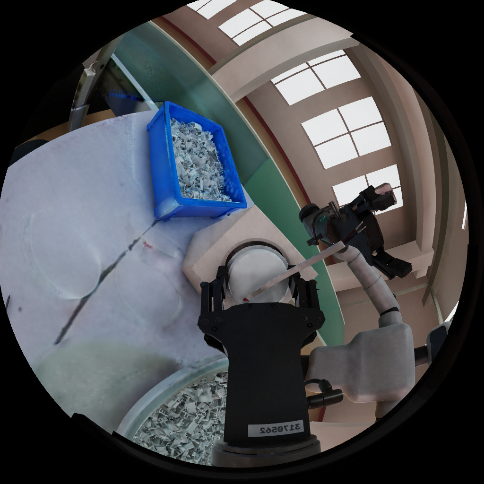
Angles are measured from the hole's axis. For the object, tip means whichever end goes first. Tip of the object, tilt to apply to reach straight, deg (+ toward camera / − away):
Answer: 10.3°
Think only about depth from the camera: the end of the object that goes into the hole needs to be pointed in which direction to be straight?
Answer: Toward the camera
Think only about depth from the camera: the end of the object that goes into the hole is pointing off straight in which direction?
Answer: Away from the camera
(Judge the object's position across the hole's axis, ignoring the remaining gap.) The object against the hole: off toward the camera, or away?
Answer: away
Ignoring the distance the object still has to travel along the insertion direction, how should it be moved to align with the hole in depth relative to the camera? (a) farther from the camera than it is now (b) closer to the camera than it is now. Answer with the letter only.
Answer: b
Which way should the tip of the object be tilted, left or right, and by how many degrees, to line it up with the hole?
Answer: Right, 3.5 degrees
